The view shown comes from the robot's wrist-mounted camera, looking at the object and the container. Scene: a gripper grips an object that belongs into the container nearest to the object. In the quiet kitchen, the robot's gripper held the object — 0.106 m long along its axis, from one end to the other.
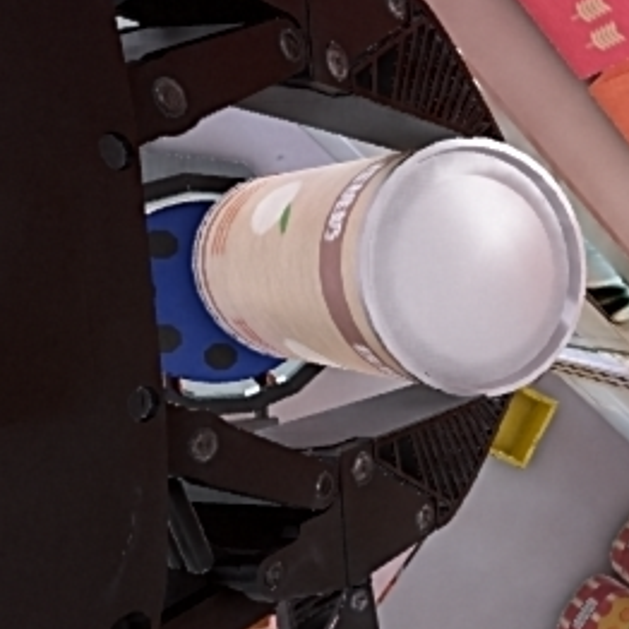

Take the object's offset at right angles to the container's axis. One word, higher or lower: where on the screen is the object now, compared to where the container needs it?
higher

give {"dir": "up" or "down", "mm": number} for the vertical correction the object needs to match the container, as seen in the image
{"dir": "down", "mm": 9.4}

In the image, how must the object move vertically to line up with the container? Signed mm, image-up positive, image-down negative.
-9.4 mm

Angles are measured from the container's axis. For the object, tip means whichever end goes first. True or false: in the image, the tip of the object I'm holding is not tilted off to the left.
False

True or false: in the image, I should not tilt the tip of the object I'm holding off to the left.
True

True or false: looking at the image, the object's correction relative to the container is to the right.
False
